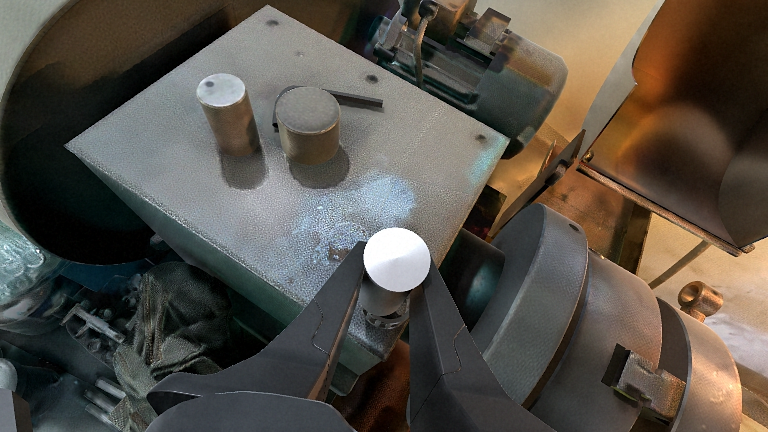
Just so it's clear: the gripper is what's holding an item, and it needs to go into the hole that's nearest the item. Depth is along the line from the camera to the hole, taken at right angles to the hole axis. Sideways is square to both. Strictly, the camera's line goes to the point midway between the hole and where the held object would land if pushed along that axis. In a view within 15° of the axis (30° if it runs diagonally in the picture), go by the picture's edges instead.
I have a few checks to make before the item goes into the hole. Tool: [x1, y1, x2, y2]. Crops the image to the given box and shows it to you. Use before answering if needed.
[300, 220, 430, 350]
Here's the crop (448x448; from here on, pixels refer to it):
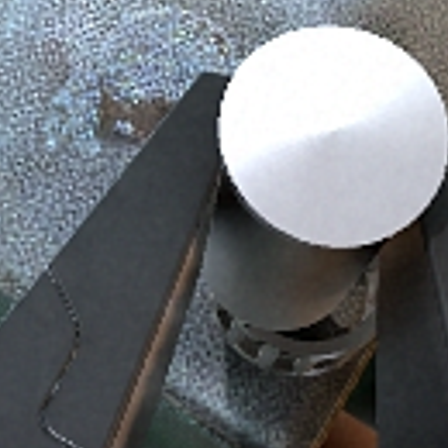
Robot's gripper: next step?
Move the item 4.2 mm right and 2.8 mm to the far side. Then slide it straight in.
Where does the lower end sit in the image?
(278, 251)
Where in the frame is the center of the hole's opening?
(309, 262)
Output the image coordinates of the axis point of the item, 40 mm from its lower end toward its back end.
(326, 149)
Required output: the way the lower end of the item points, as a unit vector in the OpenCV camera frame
[-0.12, 0.44, 0.89]
